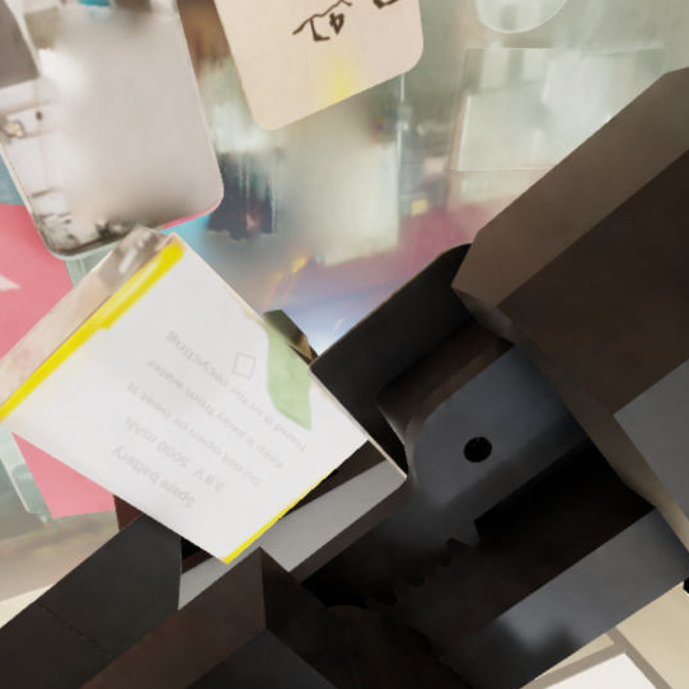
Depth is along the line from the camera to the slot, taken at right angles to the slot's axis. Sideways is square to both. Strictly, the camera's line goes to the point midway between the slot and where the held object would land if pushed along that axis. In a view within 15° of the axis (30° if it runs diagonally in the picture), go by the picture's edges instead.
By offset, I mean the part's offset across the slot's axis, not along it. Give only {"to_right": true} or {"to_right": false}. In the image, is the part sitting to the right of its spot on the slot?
{"to_right": true}
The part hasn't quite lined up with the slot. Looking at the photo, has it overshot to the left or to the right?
It has overshot to the right.
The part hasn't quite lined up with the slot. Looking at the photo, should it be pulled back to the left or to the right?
It should be pulled back to the left.
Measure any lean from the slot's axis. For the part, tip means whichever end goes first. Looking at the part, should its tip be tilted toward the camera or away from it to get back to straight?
away
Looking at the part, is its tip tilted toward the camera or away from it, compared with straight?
toward
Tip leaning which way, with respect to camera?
Toward the camera.
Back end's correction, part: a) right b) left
a
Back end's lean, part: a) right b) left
b
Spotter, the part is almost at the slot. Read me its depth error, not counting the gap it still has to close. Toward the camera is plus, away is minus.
+15 mm
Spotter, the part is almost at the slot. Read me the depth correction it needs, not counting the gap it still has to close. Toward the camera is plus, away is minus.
-15 mm
